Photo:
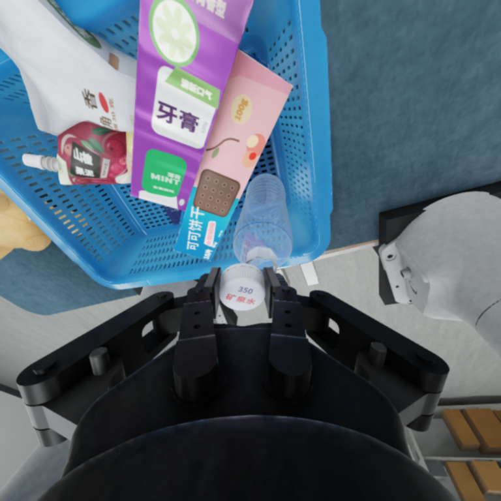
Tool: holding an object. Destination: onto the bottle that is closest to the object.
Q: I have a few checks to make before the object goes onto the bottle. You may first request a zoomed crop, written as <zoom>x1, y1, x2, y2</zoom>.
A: <zoom>200, 240, 300, 340</zoom>
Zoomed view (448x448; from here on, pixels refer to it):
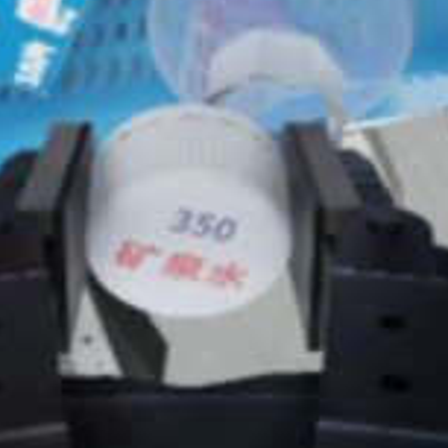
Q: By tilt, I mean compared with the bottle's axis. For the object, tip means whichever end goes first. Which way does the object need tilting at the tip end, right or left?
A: Right
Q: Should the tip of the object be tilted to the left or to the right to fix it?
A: The tip should be tilted to the right.
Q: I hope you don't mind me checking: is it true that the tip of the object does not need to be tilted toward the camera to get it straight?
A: No
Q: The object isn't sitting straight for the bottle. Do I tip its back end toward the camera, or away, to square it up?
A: Away
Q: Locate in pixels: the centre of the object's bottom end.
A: [188, 178]
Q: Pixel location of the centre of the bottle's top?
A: [272, 131]
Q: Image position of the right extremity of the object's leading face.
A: [284, 181]
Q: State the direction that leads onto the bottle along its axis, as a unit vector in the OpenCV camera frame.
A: [0.08, -0.60, 0.80]
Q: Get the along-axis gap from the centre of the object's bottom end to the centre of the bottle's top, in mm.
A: 13.1 mm
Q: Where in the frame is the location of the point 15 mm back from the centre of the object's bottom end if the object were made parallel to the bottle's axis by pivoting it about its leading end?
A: [177, 246]
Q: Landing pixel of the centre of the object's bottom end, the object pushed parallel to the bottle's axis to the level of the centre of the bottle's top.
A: [197, 127]
